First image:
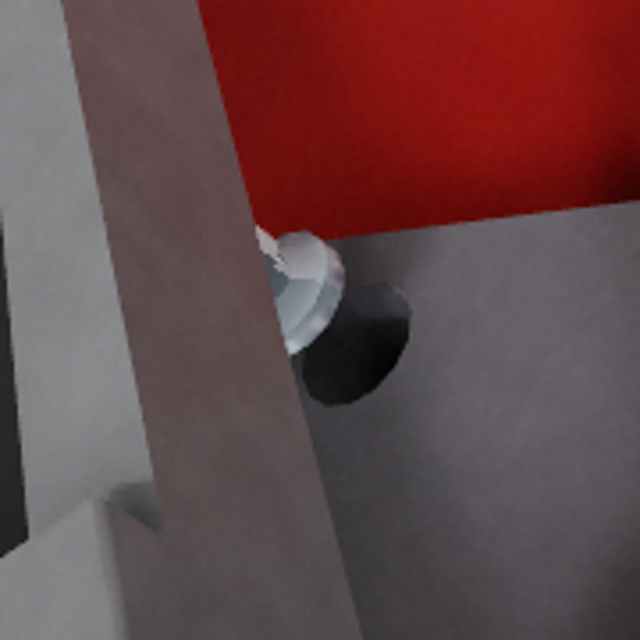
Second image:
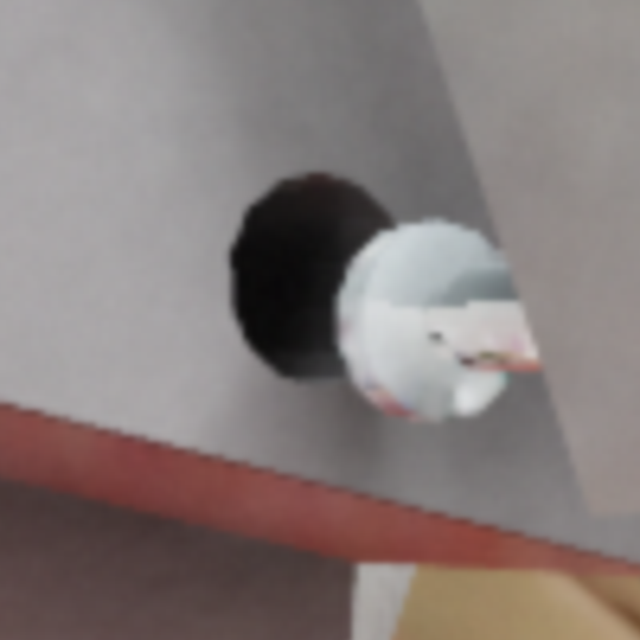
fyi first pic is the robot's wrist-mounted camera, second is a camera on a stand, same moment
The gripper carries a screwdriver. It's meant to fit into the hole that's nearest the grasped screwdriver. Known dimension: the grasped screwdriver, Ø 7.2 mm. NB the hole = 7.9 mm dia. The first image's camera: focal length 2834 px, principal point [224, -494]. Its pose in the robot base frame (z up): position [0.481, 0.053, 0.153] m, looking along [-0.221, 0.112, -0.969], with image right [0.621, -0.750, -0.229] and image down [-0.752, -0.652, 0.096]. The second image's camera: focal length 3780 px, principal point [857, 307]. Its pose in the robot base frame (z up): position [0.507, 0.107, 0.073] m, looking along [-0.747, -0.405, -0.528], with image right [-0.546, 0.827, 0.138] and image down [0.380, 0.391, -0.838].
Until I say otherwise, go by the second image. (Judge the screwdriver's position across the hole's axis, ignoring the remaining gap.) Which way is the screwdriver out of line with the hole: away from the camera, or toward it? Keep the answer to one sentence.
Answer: It is out of line away from the camera.
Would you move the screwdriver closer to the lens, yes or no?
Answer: Yes
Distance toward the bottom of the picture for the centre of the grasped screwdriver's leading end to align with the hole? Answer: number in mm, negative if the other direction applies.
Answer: -2
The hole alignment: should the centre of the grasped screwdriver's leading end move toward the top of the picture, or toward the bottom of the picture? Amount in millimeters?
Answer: 2 mm up
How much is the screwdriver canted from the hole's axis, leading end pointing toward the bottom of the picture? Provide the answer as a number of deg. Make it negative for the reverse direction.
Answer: 1
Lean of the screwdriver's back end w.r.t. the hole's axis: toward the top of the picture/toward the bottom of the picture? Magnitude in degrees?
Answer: 1° up
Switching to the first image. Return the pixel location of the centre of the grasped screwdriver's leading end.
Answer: [300, 304]
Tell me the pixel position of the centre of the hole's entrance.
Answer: [356, 343]
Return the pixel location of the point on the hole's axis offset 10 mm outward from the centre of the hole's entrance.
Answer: [247, 250]
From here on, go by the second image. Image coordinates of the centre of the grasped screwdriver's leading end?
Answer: [411, 322]
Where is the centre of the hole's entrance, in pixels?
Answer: [320, 279]
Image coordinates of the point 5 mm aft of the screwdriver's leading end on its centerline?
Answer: [493, 318]
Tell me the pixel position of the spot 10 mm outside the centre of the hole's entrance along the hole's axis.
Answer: [478, 271]
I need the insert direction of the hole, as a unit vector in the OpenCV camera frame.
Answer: [-0.66, 0.02, 0.75]
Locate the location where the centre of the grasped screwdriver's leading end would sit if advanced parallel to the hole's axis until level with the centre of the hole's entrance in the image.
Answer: [369, 324]
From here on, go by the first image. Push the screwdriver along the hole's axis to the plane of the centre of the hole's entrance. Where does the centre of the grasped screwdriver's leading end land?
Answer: [329, 329]
